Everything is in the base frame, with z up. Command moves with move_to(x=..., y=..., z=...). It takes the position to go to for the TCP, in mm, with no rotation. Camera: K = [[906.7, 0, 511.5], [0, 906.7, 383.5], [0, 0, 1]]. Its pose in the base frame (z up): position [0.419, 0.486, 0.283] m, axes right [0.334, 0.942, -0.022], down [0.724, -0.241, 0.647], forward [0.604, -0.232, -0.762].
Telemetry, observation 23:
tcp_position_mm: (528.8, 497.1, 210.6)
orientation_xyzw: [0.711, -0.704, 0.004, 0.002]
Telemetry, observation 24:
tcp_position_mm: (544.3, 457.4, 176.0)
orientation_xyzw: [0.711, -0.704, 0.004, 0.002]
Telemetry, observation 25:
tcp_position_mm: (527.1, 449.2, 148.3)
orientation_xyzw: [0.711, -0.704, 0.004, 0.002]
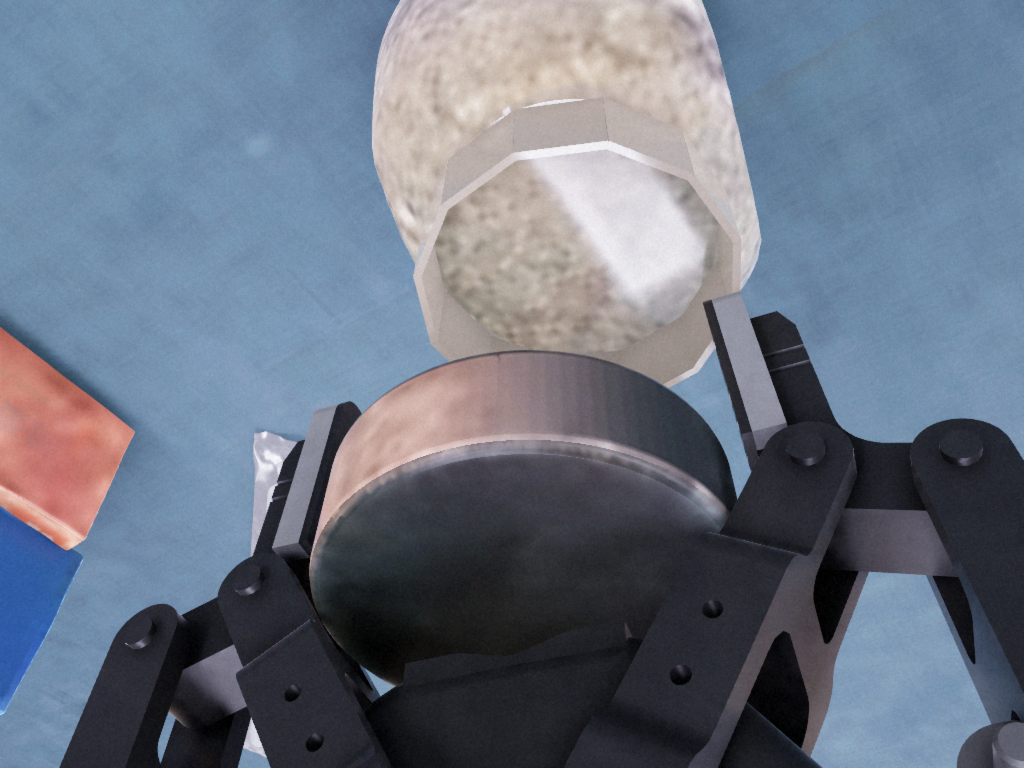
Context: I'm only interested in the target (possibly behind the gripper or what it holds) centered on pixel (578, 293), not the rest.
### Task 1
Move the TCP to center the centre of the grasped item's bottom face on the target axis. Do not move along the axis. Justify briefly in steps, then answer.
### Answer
Now at (527.1, 449.2, 148.3)
Move by (-15.4, 14.1, 0.0)
x: 527.1 - 15.4 = 511.7
y: 449.2 + 14.1 = 463.3
z: 148.3 + 0.0 = 148.3
Answer: move_to(x=511.7, y=463.3, z=148.3)
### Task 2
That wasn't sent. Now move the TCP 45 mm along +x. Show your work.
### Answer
Now at (527.1, 449.2, 148.3)
Move by (45.0, 0.0, 0.0)
x: 527.1 + 45.0 = 572.1
y: 449.2 + 0.0 = 449.2
z: 148.3 + 0.0 = 148.3
Answer: move_to(x=572.1, y=449.2, z=148.3)
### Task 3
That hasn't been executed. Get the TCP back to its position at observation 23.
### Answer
move_to(x=528.8, y=497.1, z=210.6)
